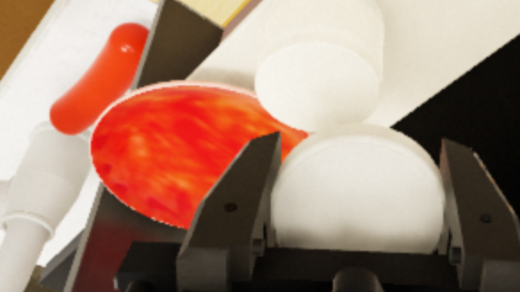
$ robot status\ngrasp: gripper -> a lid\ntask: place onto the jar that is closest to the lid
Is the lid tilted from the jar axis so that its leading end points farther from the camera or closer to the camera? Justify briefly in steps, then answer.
If it were straight, the lid would be seen about 54° from end-on
It's seen about 31° from end-on
Its rear end leans 54 - 31 = 23° closer to the camera, so its leading end points farther from the camera
So: Farther
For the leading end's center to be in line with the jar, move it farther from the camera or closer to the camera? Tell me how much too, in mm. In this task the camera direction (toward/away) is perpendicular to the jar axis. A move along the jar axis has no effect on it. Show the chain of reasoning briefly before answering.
Leading end at (358, 200), jar at (317, 91)
Gap along the axis ≈ 42.3 mm
Pushed straight on, it lands at (364, 87)
Its miss has a component of 8.2 px closer to the camera
Scale that way ≈ 2.3 px/mm
Offset = 8.2 / 2.3 = 3.6 mm
So: Farther, 3.6 mm
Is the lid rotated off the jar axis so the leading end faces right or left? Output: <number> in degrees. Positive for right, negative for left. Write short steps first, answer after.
Leading end at (358, 200)
10 mm back along its center line: (358, 221)
If it were straight, that would be at (357, 232)
The difference has a component of 0.6 px left
At about 4.0 px/mm, that's 0.6 / 4.0 = 0.2 mm
Its rear end leans asin(0.2 / 10) = 1° that way, so its leading end points right
So: 1
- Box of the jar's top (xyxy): [255, 43, 380, 133]
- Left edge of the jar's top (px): (254, 86)
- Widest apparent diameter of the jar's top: 126 px
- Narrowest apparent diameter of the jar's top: 88 px
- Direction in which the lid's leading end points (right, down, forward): [0.01, -0.38, 0.93]
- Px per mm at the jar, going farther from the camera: 2.3
